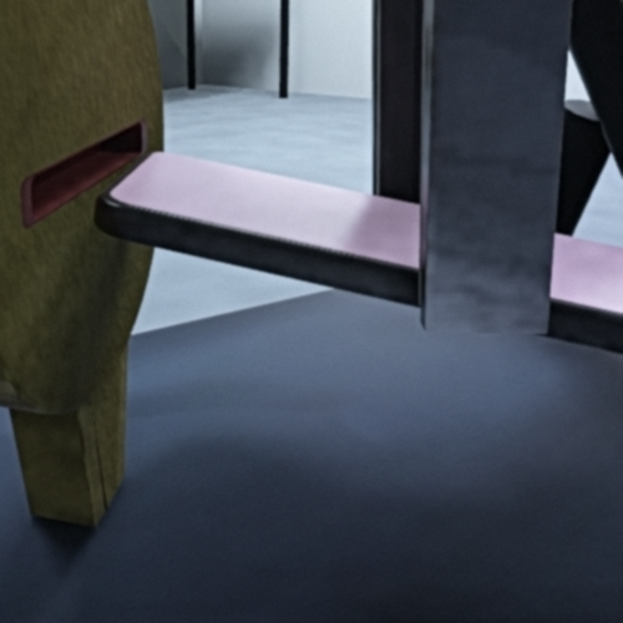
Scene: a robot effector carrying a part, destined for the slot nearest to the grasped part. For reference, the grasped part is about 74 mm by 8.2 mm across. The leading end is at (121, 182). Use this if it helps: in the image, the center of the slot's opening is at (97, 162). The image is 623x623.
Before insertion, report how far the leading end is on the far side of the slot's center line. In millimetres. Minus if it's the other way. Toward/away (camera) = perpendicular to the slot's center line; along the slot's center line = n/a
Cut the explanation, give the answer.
7.7

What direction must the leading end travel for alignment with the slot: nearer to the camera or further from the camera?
Nearer

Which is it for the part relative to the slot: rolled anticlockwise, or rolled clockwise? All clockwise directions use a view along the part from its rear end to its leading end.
Clockwise

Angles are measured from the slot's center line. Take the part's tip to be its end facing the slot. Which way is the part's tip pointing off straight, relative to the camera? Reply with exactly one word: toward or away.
toward

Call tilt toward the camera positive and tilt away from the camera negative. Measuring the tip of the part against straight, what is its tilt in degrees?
+9°

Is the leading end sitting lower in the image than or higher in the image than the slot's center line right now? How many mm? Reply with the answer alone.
Lower, 4.9 mm

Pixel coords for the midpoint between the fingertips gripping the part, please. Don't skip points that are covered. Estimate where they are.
(436, 291)

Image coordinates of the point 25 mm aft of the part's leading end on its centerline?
(214, 203)

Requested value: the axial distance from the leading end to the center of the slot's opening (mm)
4.1 mm

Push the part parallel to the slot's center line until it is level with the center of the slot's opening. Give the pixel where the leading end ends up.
(106, 182)
